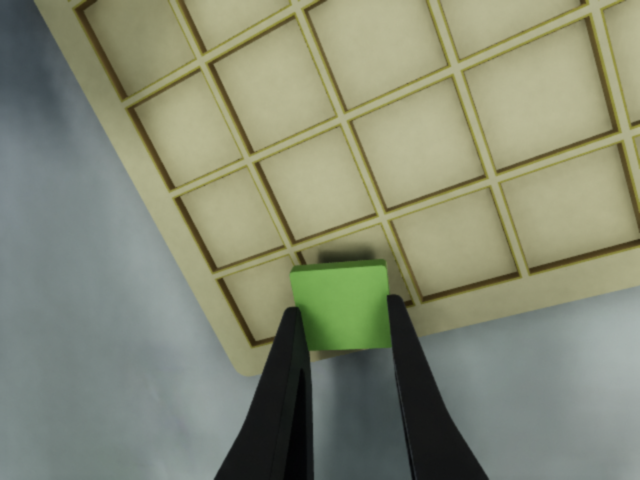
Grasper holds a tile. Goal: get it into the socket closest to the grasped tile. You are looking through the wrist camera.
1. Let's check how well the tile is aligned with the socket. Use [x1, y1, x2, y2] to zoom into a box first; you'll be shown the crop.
[240, 180, 440, 380]
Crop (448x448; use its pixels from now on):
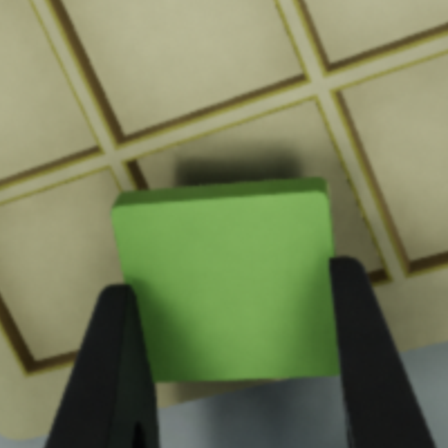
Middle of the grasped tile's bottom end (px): (233,275)
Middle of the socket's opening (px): (255,220)
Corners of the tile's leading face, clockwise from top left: (114,190), (328,174), (347,356), (149,365)
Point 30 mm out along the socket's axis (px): (204,346)
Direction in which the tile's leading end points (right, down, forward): [0.14, -0.40, 0.90]
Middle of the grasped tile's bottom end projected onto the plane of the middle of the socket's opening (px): (251,232)

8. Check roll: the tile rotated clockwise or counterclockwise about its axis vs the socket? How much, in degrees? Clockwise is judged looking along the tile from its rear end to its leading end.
Clockwise, 16.0°

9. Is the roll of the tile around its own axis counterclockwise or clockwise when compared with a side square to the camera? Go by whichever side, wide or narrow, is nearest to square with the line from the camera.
Counterclockwise

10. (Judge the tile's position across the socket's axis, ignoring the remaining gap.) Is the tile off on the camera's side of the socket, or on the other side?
the other side
